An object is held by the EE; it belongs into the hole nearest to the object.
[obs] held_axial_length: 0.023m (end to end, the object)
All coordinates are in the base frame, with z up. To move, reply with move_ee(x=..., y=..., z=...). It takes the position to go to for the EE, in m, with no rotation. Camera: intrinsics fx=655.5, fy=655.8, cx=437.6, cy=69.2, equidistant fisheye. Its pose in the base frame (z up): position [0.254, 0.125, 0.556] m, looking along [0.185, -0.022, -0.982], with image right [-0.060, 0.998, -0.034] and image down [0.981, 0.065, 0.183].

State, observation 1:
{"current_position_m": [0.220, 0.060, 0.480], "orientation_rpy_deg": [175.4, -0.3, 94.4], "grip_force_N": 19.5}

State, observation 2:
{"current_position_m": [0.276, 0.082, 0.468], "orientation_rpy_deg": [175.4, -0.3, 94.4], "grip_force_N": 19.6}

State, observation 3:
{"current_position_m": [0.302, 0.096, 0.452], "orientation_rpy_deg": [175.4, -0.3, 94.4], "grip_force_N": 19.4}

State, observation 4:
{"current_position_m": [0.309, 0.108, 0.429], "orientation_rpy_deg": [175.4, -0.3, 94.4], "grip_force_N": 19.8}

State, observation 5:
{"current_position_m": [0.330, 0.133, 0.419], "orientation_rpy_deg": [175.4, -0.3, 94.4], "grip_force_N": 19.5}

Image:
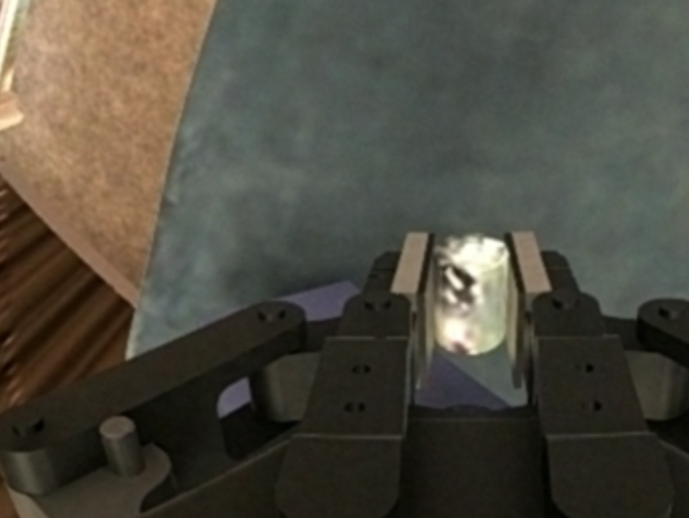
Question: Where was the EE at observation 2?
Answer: [0.276, 0.082, 0.468]
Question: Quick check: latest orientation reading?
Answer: [175.4, -0.3, 94.4]
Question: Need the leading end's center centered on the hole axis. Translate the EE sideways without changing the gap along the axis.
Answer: move_ee(x=0.330, y=0.135, z=0.418)
